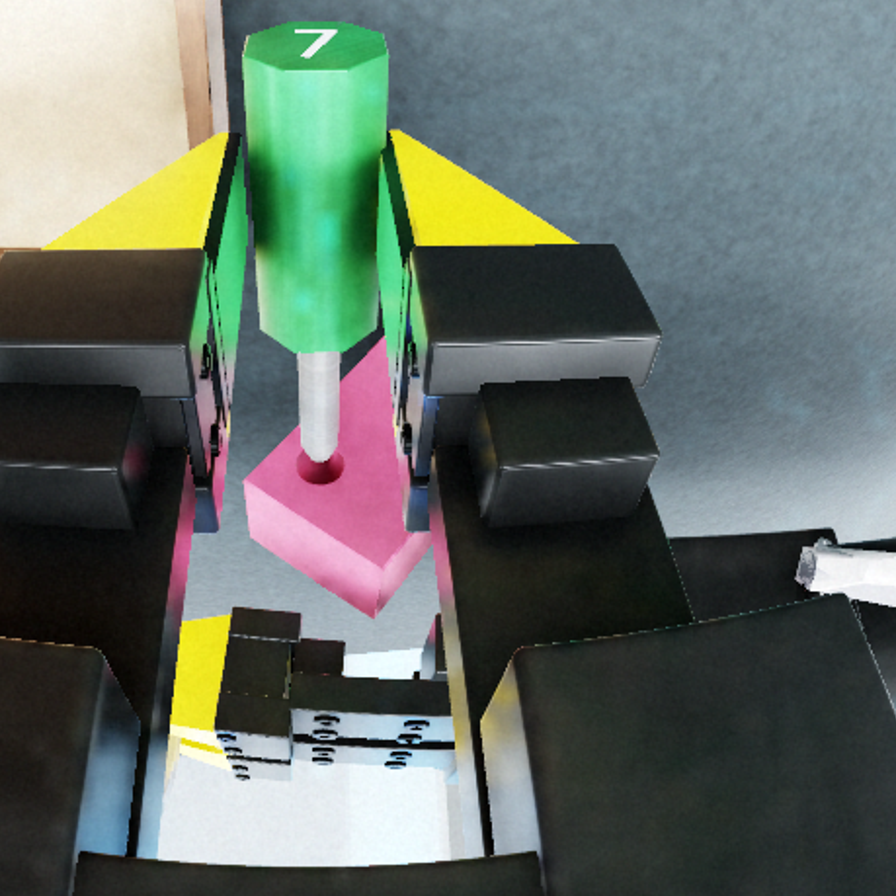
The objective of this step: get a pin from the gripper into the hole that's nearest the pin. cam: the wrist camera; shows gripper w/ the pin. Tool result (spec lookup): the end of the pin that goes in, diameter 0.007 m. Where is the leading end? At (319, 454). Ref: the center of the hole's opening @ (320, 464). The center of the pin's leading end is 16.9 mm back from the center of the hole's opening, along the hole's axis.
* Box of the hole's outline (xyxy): [295, 445, 344, 485]
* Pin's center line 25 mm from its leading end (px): (318, 360)
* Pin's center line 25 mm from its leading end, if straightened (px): (321, 367)
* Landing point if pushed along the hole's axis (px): (318, 500)
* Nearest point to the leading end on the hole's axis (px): (321, 417)
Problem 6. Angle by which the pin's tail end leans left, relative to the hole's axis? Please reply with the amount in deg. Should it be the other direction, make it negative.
1
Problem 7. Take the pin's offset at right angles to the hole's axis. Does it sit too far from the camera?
No.
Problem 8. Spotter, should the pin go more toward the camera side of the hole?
No
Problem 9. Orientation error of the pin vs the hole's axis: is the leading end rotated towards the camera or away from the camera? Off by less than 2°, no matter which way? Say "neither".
Towards
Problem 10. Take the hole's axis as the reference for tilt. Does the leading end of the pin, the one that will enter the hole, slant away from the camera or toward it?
toward
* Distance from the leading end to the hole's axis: 8.9 mm
